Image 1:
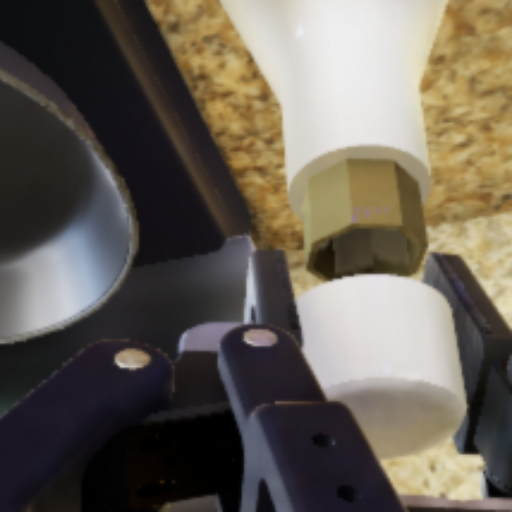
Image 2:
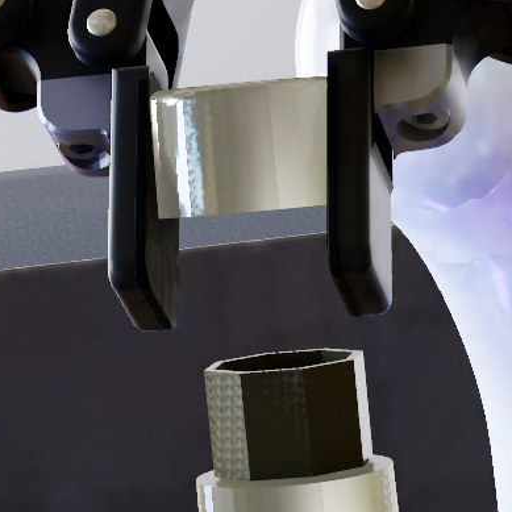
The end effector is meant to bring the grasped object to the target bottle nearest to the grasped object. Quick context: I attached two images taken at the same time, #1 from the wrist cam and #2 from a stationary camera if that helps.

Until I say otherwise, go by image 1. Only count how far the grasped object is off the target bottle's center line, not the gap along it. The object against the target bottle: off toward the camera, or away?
toward the camera
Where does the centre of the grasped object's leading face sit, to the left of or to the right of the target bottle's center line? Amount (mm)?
Left, 1.5 mm
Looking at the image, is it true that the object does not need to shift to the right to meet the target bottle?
No
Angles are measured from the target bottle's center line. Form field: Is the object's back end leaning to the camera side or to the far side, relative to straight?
The back end leans 4° to the camera side.
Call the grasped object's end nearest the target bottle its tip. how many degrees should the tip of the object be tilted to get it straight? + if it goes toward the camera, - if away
+4°
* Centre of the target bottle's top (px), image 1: [365, 258]
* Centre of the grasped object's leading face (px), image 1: [364, 326]
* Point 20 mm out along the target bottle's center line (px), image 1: [374, 344]
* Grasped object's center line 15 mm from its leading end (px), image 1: [372, 399]
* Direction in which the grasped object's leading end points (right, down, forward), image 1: [0.03, -0.80, 0.59]
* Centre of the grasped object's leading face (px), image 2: [254, 210]
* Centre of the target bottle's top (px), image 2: [283, 360]
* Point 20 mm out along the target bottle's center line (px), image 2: [271, 232]
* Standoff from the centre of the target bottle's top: 22.8 mm
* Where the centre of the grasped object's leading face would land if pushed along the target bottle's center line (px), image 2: [268, 353]
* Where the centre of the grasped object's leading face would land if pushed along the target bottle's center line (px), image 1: [354, 224]
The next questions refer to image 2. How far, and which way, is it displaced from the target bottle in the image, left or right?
2.3 mm left
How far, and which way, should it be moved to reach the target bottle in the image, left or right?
2.3 mm right
